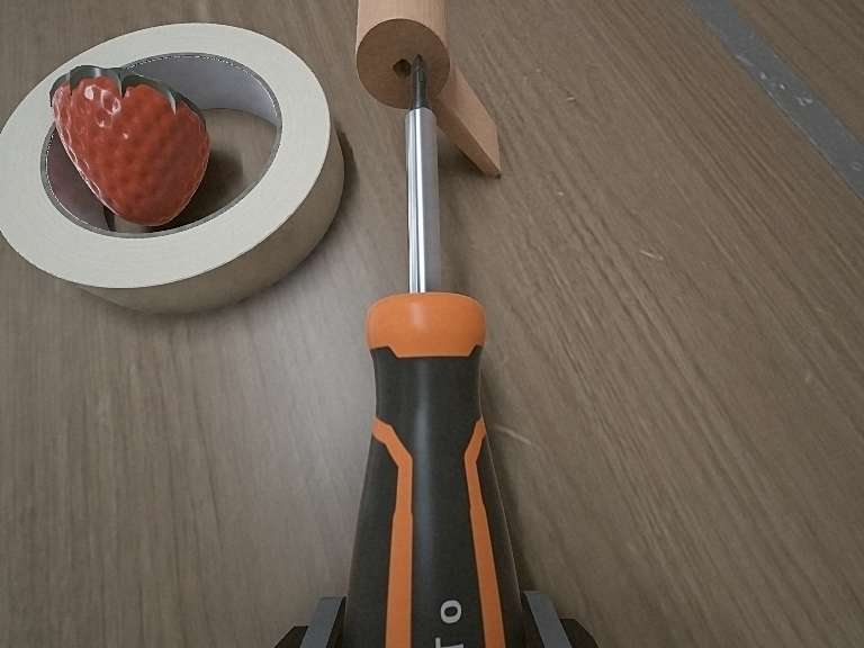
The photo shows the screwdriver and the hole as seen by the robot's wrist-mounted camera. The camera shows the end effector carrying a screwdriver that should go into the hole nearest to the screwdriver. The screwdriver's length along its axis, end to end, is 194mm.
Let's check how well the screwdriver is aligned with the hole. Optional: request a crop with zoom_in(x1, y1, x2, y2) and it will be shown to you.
zoom_in(360, 0, 530, 170)
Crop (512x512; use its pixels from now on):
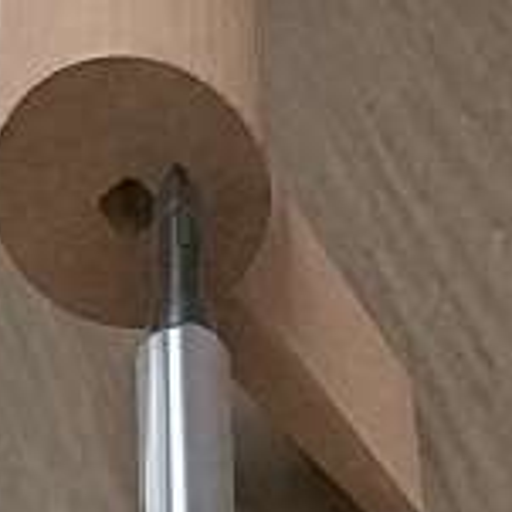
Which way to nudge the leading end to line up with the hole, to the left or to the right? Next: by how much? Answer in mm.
4.6 mm left
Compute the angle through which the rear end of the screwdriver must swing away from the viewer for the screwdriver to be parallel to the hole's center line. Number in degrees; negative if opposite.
-10
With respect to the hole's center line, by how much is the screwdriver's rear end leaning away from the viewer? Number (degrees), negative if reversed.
10
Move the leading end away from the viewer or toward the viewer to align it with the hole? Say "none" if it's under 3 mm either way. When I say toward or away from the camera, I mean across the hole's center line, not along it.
Away
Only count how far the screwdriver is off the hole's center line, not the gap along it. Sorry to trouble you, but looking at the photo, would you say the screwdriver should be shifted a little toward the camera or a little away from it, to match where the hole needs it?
away
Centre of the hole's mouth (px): [129, 208]
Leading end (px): [178, 169]
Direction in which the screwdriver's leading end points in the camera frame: [-0.03, -0.99, 0.15]
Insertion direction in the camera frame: [-0.02, -0.95, 0.32]
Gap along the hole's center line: 1.2 mm
